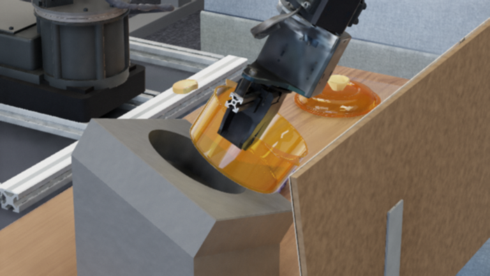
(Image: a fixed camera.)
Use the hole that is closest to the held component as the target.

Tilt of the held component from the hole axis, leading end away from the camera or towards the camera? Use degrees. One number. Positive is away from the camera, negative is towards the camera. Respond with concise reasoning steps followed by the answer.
If it were straight, the held component would be seen about 73° from end-on
It's seen about 71° from end-on
Its tail end leans 73 - 71 = 2° towards the camera, so its leading end points away from the camera
Answer: 2

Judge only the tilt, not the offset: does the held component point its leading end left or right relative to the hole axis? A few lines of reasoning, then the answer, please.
Leading end at (233, 160)
10 mm back along its center line: (240, 150)
If it were straight, that would be at (239, 149)
The difference has a component of 1.1 px right
At about 1.34 px/mm, that's 1.1 / 1.34 = 0.8 mm
Its tail end leans asin(0.8 / 10) = 5° that way, so its leading end points left
Answer: Left

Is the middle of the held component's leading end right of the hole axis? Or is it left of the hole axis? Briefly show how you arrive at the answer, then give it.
Leading end at (233, 160), hole at (197, 161)
Gap along the axis ≈ 10.7 mm
Pushed straight in, it lands at (226, 172)
Its miss has a component of 30.0 px right
Scale that way ≈ 1.34 px/mm
Offset = 30.0 / 1.34 = 22.4 mm
Answer: Right

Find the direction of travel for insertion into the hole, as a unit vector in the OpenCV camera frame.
[-0.50, 0.82, 0.28]

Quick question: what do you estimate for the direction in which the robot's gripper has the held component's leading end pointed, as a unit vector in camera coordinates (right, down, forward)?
[-0.56, 0.77, 0.31]

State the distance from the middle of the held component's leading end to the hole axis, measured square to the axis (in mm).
25.8 mm
